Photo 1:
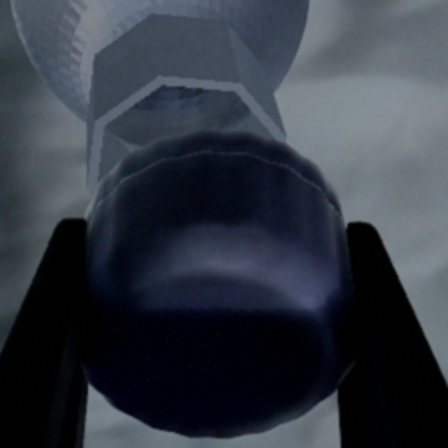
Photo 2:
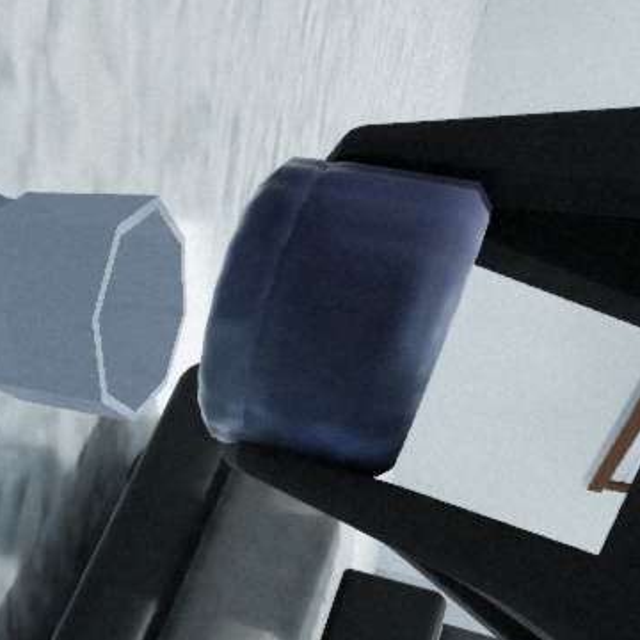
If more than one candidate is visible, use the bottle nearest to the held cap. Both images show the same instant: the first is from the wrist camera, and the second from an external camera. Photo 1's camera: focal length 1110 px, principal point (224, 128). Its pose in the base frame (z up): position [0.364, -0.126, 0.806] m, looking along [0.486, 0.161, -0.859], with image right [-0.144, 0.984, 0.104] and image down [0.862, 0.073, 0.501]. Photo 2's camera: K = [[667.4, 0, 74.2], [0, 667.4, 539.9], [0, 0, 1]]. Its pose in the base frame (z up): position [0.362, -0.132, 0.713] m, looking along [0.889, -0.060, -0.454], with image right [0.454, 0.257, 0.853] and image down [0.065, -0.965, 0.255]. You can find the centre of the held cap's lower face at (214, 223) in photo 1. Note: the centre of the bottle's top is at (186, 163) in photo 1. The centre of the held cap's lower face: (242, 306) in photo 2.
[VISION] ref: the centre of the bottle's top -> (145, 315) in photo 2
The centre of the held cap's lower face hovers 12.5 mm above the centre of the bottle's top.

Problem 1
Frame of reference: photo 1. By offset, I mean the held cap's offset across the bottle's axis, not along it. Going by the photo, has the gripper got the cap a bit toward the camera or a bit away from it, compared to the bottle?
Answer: A bit away from the camera, 2.1 mm.
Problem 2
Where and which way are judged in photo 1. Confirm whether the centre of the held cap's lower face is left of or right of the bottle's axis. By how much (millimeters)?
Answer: Right, 2.6 mm
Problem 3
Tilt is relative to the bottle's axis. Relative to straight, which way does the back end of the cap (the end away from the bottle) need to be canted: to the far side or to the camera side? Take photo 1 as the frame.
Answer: Camera side
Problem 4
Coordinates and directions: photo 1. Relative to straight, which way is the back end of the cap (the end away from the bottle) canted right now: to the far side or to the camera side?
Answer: Far side
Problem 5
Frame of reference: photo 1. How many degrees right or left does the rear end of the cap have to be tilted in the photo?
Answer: 5° right.
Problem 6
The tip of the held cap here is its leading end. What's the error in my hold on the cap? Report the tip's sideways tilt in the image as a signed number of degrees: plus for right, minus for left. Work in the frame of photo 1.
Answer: 5°
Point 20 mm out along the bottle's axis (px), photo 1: (198, 246)
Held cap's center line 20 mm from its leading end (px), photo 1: (216, 332)
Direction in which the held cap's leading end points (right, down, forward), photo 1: [-0.02, -0.58, 0.81]
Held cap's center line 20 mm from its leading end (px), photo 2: (403, 340)
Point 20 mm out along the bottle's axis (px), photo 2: (291, 332)
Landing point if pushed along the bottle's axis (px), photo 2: (155, 298)
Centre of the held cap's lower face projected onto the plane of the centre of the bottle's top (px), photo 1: (206, 173)
